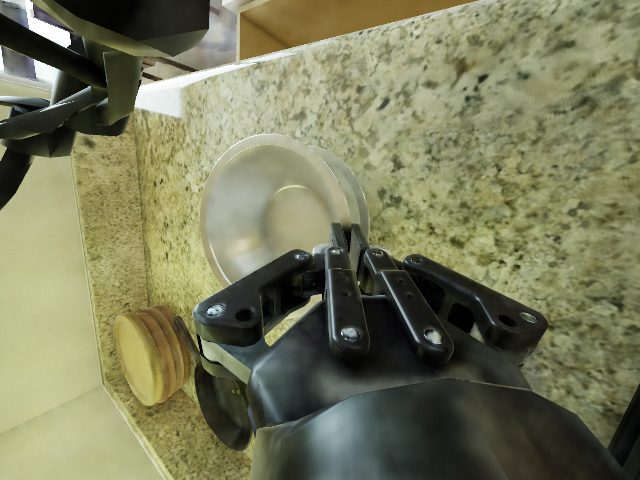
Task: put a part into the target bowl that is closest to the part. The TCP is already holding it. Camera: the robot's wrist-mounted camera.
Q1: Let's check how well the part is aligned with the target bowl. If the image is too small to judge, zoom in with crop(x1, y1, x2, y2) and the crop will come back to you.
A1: crop(180, 110, 440, 370)
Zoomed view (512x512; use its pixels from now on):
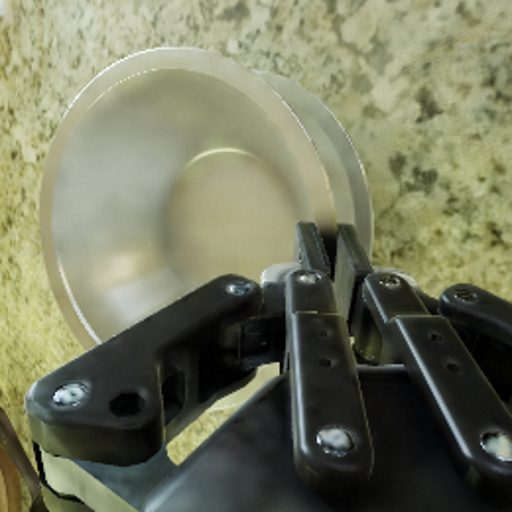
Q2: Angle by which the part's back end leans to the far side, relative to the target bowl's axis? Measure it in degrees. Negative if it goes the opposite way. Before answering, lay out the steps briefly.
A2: Leading end at [229, 227]
30 mm back along its center line: [192, 233]
If it were straight, that would be at [183, 234]
The difference has a component of 8.0 px to the near side
At about 1.67 px/mm, that's 8.0 / 1.67 = 4.8 mm
Its back end leans asin(4.8 / 30) = 9° that way, so its leading end points to the far side
Final answer: -9
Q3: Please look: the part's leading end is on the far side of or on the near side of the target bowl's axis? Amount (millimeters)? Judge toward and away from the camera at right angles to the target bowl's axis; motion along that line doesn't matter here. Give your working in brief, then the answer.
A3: Leading end at [229, 227], target bowl at [236, 222]
Gap along the axis ≈ 6.1 mm
Pushed straight in, it lands at [237, 226]
Its miss has a component of 0.2 px to the near side
Scale that way ≈ 1.58 px/mm
Offset = 0.2 / 1.58 = 0.1 mm
Final answer: 0.1 mm to the near side
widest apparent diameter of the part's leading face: 159 px
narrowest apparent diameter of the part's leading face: 134 px
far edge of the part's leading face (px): [167, 237]
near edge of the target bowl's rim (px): [354, 204]
